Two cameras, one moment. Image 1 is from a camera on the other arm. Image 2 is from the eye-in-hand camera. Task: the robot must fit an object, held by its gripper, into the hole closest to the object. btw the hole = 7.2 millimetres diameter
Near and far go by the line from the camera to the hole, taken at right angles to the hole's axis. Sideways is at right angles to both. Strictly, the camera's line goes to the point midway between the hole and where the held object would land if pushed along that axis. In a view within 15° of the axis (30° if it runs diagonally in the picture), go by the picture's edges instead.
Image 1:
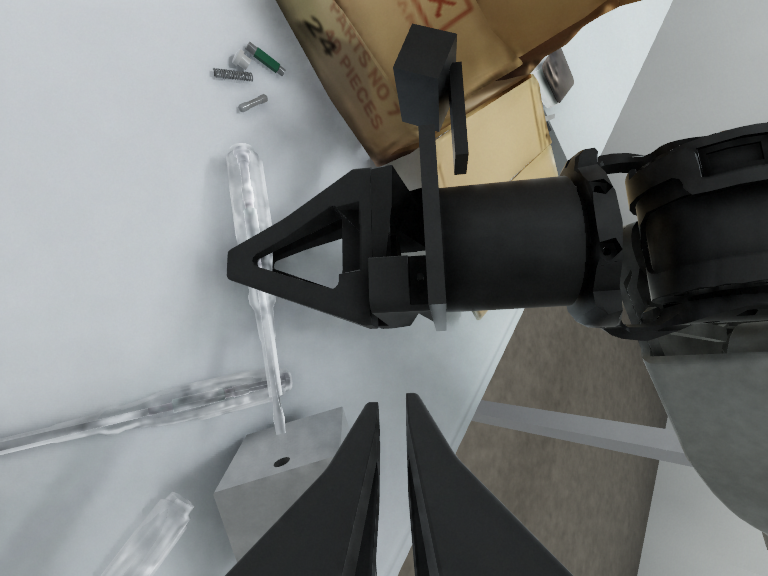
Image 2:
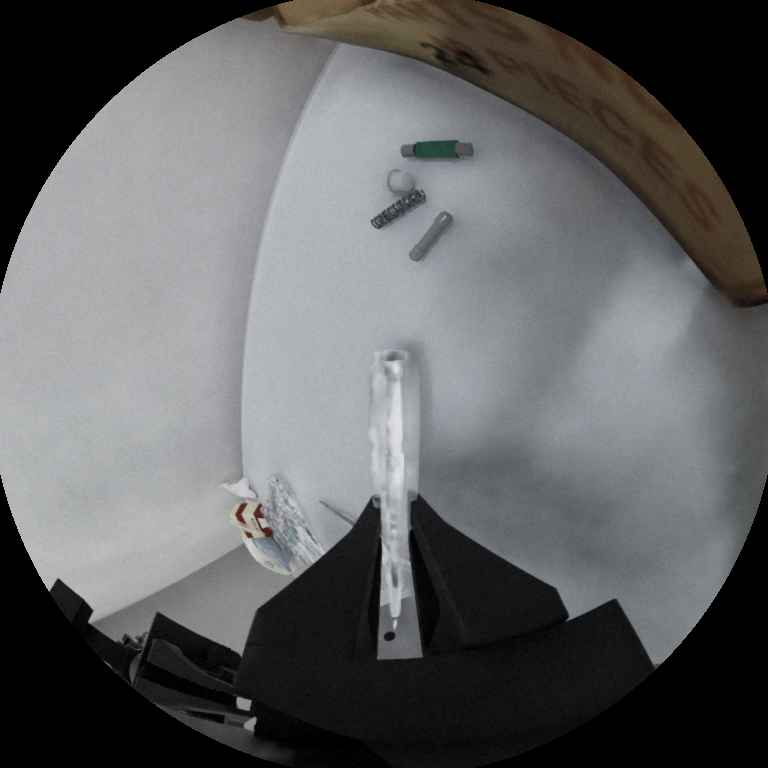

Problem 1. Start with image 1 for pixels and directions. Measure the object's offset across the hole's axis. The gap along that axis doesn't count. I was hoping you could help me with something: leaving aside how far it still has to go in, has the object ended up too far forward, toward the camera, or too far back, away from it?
back
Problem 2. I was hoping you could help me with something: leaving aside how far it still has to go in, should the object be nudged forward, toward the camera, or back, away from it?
forward
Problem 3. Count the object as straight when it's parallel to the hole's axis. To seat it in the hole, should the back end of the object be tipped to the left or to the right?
left
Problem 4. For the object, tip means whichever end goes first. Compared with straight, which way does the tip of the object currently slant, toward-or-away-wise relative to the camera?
Toward the camera
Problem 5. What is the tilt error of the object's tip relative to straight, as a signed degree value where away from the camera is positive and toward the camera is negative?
-17°
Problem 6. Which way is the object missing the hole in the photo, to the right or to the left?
It's missing it to the right.
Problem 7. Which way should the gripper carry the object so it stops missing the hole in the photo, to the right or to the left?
It should carry it to the left.
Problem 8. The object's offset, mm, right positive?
3.4 mm
